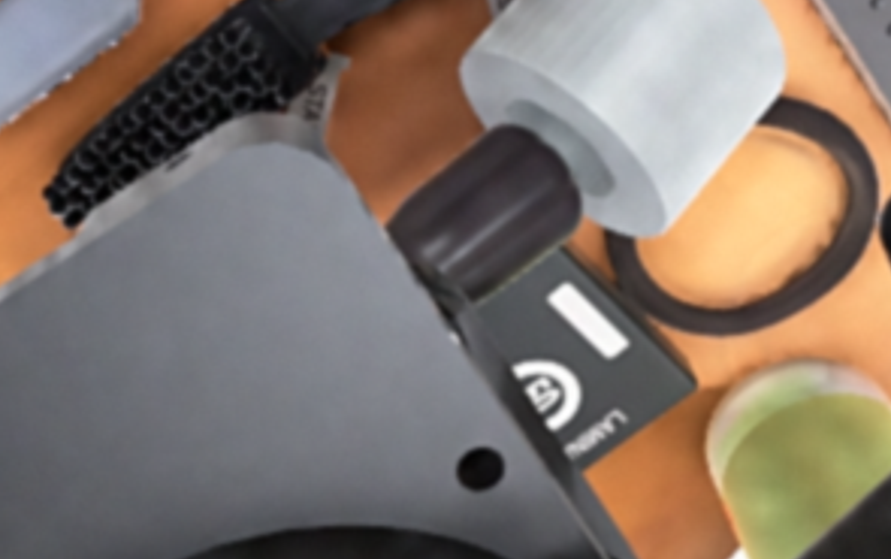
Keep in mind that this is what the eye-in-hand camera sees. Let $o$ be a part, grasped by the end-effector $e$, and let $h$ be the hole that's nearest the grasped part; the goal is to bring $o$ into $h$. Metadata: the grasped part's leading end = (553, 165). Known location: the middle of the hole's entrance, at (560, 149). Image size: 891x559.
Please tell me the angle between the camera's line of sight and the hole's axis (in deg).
71

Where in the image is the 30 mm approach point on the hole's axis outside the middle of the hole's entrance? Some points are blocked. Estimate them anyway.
(457, 269)

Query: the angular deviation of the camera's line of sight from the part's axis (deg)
70

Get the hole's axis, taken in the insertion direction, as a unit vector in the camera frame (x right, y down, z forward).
[0.64, -0.75, 0.17]

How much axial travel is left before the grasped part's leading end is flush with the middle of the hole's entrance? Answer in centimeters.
0.33 cm

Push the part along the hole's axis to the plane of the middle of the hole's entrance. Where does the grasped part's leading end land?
(564, 152)

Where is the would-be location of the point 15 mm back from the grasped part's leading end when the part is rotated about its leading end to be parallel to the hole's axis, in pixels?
(502, 224)

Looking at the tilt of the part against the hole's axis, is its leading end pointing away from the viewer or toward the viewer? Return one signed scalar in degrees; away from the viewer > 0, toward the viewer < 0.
2

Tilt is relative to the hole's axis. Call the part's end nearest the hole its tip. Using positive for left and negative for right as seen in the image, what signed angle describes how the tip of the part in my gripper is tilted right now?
-11°

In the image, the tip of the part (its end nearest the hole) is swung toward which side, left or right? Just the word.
right
